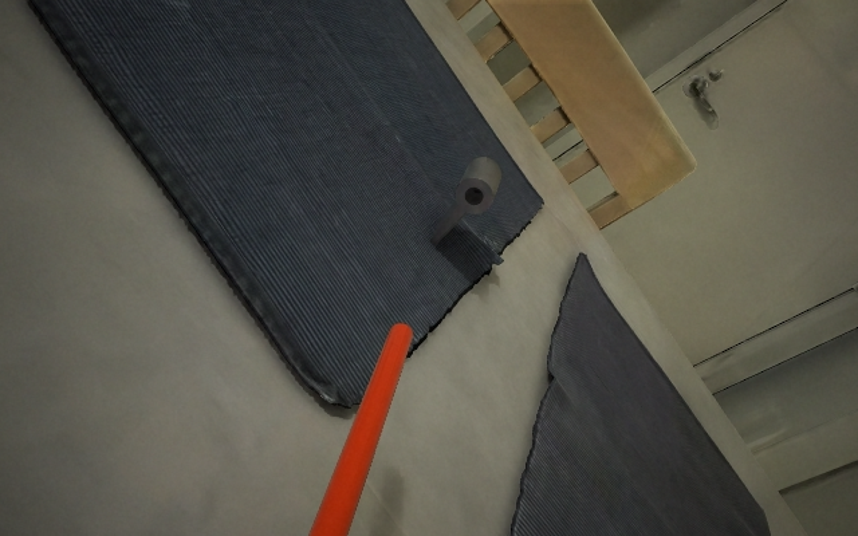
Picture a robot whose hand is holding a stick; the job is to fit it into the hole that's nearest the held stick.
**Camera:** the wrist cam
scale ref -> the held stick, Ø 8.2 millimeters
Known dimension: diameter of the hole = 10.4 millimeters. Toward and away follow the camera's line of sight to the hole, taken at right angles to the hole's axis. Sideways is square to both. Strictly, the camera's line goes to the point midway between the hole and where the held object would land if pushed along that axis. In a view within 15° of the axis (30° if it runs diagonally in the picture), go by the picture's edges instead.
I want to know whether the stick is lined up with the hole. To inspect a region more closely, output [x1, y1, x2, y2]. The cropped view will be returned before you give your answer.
[270, 60, 590, 380]
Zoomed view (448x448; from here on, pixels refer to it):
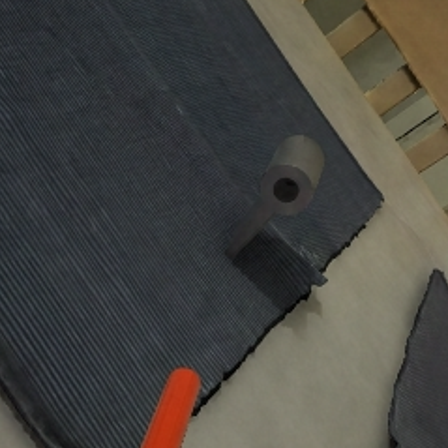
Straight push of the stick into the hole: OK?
No. Tilt the stick's tail end 3° left and 3° to the far side, pivoting on its leading end. Shift the stick 4 mm right and 8 mm to the far side. Then push it straight in.
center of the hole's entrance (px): (286, 190)
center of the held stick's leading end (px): (184, 381)
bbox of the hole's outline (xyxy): [273, 177, 299, 202]
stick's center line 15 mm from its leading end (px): (173, 413)
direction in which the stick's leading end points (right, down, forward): [0.14, -0.40, 0.90]
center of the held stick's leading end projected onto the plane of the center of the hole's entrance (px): (285, 168)
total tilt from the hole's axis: 4°
